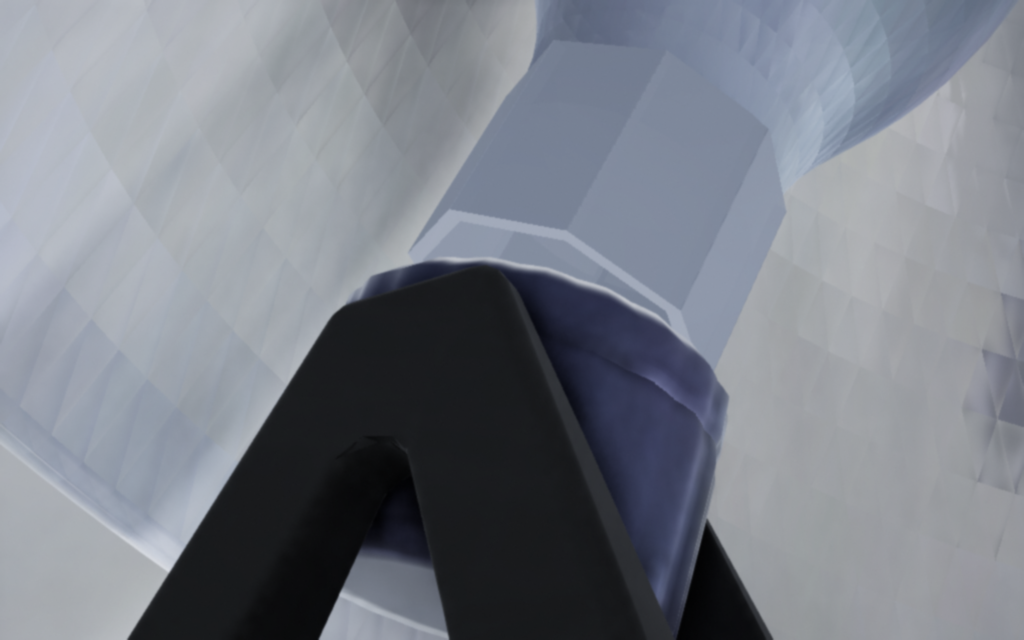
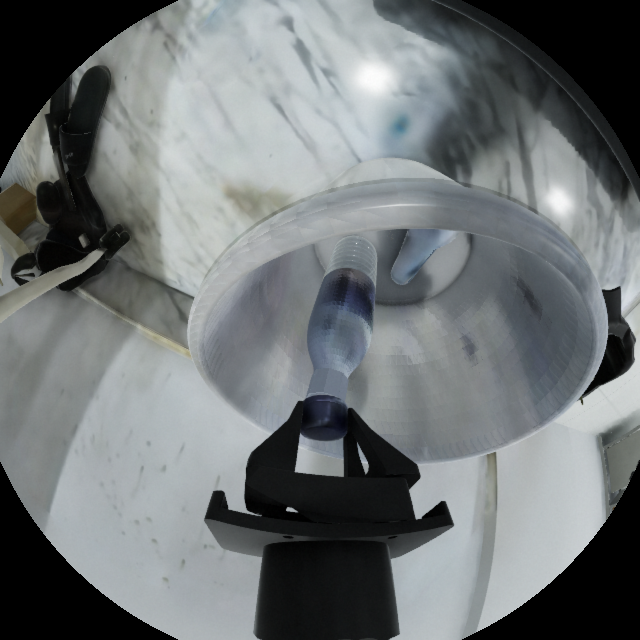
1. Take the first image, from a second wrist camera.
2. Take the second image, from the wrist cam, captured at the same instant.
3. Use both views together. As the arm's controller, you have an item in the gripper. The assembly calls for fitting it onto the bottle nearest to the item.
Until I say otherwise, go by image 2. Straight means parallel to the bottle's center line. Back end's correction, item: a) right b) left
b
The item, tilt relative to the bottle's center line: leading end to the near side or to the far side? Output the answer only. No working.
Far side
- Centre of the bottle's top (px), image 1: (554, 319)
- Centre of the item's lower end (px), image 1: (540, 348)
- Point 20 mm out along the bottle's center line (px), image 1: (451, 510)
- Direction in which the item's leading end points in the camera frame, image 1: [0.28, -0.86, 0.42]
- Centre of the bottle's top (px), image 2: (324, 401)
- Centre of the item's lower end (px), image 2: (324, 405)
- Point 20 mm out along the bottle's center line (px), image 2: (319, 425)
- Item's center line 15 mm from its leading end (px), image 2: (323, 423)
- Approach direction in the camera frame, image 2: [0.21, -0.71, 0.68]
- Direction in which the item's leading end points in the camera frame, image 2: [0.06, -0.64, 0.77]
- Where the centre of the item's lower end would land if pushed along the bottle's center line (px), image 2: (325, 401)
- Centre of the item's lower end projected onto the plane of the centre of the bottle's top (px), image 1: (555, 320)
